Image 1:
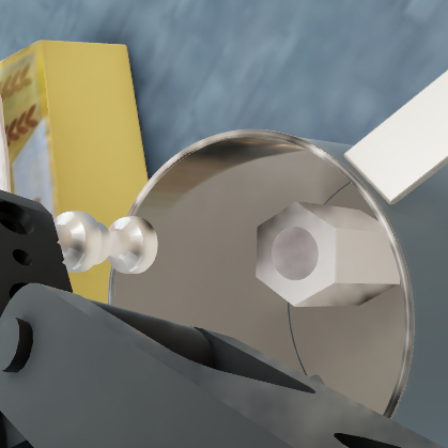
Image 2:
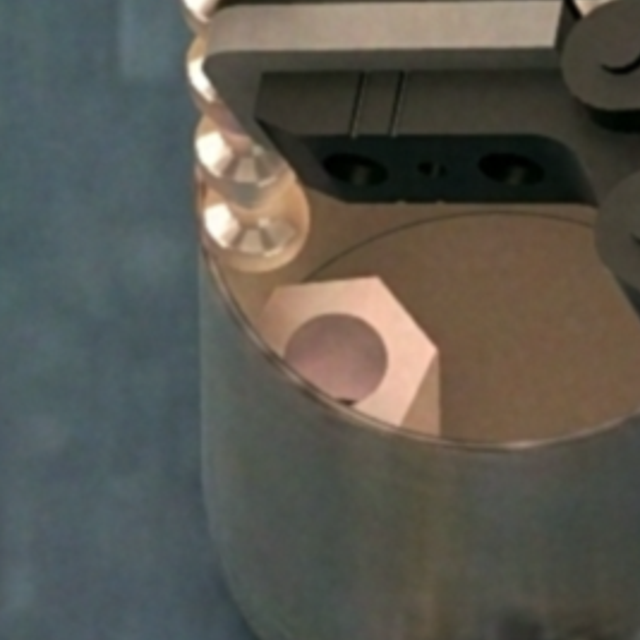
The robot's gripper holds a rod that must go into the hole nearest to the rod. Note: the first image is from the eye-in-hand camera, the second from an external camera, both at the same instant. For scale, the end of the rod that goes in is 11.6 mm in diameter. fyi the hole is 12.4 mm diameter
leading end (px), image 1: (138, 245)
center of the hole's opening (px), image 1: (294, 253)
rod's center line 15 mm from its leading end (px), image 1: (86, 242)
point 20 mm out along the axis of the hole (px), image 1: (244, 250)
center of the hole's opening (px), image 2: (335, 359)
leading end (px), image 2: (256, 228)
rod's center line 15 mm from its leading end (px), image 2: (251, 162)
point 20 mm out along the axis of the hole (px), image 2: (330, 283)
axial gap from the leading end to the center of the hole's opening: 44 mm
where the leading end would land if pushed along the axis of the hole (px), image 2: (272, 402)
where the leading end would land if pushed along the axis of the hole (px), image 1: (260, 252)
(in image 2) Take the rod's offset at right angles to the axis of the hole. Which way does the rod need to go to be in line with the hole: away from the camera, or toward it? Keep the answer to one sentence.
It needs to go away from the camera.
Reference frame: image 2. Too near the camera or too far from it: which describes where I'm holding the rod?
Too near the camera.
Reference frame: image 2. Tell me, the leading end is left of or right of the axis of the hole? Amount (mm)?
8 mm left
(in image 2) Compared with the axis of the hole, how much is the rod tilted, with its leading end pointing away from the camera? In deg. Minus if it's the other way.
+0.1
